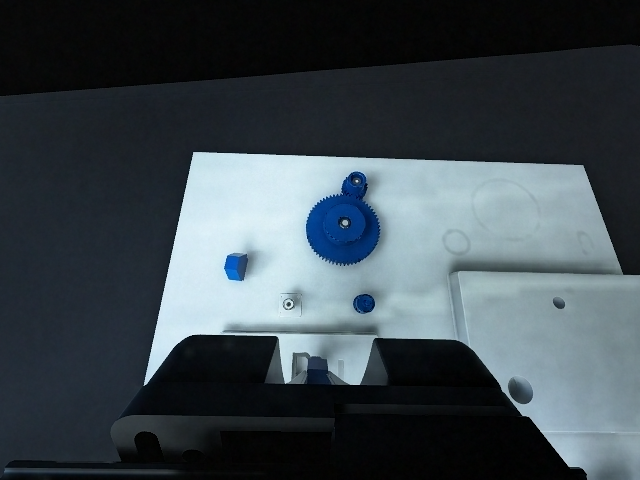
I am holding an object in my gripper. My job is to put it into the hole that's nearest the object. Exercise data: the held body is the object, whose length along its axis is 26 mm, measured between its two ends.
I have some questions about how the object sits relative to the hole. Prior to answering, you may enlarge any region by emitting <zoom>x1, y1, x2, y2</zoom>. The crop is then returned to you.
<zoom>250, 320, 350, 420</zoom>
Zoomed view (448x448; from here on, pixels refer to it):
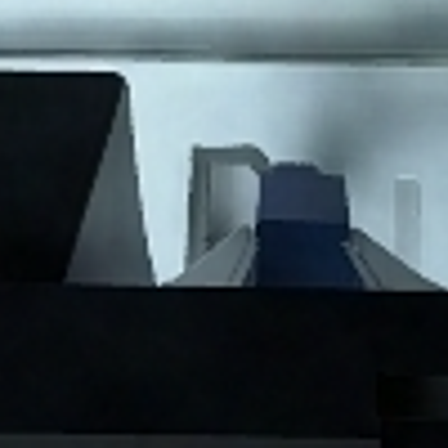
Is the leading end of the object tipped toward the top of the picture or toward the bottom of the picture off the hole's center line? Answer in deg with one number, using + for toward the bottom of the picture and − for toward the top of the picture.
-10
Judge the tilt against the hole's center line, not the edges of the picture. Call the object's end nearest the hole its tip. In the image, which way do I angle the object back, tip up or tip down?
Tip down
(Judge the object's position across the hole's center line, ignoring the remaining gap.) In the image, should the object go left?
Yes
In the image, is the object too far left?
No
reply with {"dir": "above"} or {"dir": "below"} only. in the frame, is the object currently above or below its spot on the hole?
{"dir": "above"}
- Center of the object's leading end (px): (297, 221)
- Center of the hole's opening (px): (234, 228)
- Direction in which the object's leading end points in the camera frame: [-0.02, 0.12, 0.99]
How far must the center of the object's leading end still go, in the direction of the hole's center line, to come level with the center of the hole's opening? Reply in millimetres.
Hard to tell from nearly end-on: roughly 0 to 12 mm. A side view would settle it.
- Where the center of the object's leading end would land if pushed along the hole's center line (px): (297, 209)
